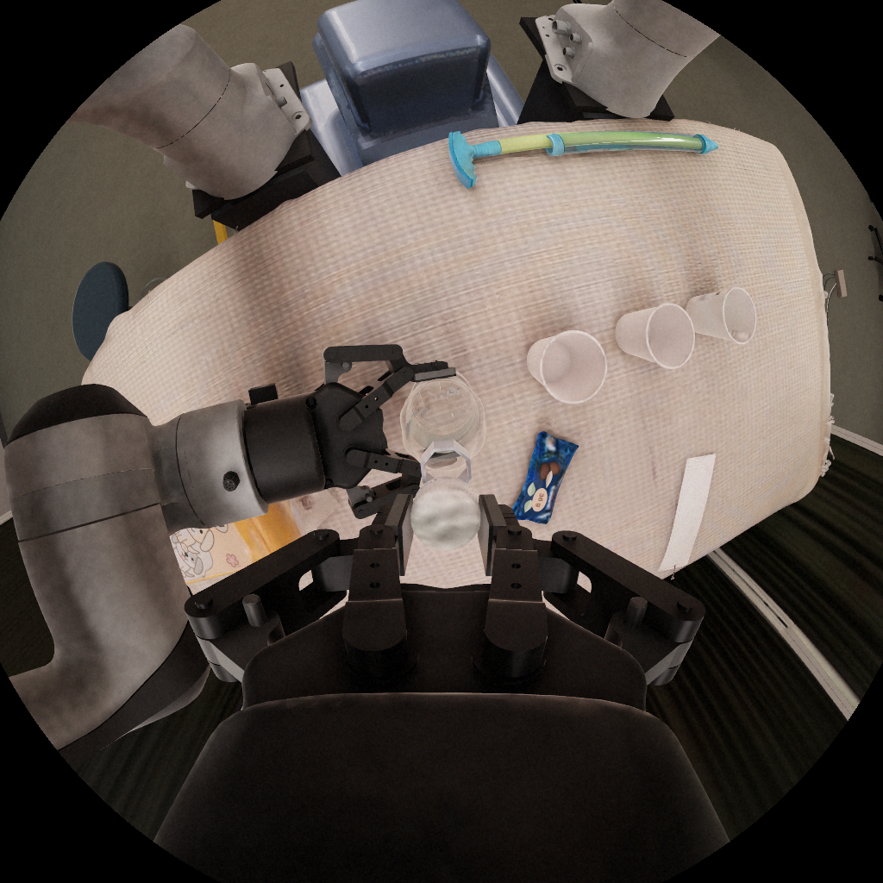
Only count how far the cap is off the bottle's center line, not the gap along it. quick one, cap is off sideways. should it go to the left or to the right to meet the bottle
to the right

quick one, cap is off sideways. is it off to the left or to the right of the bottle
to the left

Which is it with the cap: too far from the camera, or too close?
Too far from the camera, 15.0 mm.

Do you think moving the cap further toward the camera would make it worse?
No

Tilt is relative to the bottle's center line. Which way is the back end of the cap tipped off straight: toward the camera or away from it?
The back end is tipped toward the camera.

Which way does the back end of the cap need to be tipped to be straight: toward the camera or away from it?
The back end needs to be tipped away from the camera.
